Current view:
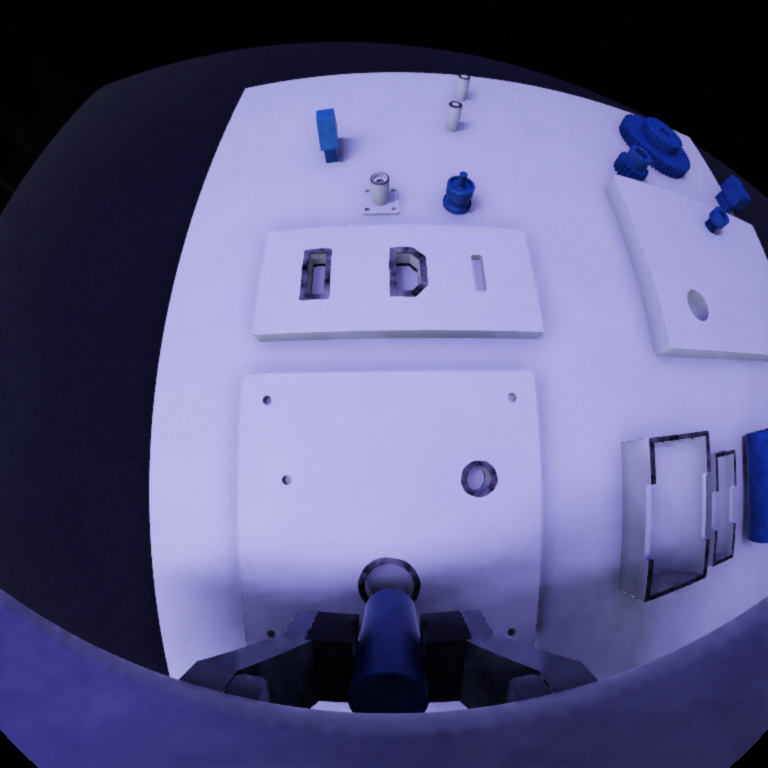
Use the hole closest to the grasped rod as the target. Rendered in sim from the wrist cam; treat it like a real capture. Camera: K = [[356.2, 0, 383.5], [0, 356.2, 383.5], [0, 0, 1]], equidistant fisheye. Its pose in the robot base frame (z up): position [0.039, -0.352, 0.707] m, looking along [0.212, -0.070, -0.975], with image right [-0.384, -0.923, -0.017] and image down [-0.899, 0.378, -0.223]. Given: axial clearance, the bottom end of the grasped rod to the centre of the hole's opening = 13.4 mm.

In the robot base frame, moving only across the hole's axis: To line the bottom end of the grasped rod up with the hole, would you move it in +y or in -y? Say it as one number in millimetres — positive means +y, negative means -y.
-1
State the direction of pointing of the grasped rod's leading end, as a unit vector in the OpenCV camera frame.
[0.02, 0.21, 0.98]
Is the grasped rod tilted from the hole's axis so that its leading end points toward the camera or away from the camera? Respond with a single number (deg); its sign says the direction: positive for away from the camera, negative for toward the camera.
-1
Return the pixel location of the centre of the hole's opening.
[389, 586]
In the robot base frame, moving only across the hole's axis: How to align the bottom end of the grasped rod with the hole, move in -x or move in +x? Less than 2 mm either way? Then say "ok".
+x
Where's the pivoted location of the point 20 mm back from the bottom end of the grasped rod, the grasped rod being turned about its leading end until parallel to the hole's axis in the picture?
[390, 637]
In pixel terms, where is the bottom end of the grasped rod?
[390, 609]
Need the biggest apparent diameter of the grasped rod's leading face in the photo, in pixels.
49 px
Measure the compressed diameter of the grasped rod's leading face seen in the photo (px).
42 px
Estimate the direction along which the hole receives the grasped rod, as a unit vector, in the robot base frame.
[0.00, 0.00, -1.00]
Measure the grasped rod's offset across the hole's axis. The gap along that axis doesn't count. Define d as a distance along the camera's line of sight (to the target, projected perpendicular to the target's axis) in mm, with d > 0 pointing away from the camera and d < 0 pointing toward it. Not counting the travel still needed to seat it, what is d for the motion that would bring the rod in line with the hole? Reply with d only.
-3
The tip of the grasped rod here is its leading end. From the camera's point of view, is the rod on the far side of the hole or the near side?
The far side
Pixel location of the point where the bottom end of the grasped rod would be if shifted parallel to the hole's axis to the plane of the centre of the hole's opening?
[390, 595]
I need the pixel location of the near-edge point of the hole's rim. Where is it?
[389, 564]
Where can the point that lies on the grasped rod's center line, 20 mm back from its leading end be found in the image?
[389, 638]
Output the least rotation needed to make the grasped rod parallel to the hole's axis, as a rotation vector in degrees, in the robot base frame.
[1, 1, 0]
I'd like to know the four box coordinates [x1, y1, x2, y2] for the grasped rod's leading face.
[365, 588, 414, 630]
